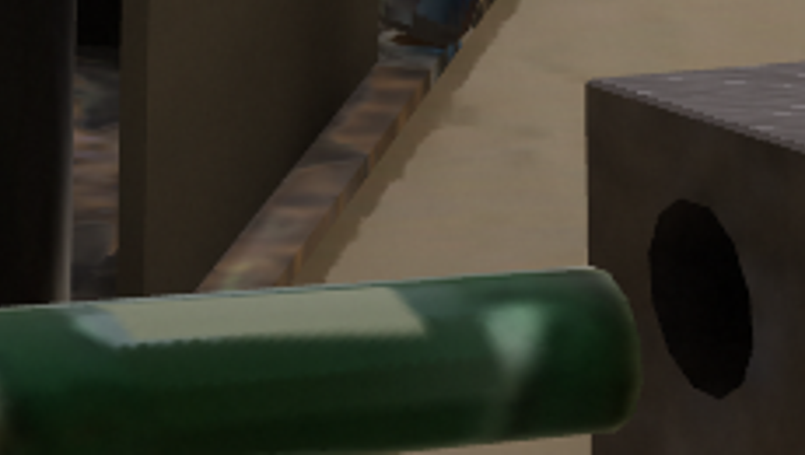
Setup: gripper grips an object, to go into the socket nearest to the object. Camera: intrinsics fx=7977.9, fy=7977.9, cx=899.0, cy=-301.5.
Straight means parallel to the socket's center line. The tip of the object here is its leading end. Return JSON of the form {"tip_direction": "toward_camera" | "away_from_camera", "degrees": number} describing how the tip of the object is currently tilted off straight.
{"tip_direction": "away_from_camera", "degrees": 2}
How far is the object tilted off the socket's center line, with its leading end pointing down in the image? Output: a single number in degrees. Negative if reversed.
1
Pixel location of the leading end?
(603, 347)
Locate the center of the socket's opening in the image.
(700, 298)
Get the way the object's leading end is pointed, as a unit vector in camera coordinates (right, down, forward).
[0.88, -0.04, 0.47]
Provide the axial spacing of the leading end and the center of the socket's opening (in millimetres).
5.9 mm
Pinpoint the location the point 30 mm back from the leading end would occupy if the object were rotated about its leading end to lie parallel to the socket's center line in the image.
(95, 398)
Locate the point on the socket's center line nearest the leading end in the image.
(603, 307)
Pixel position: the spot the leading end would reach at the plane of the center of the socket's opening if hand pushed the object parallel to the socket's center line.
(700, 338)
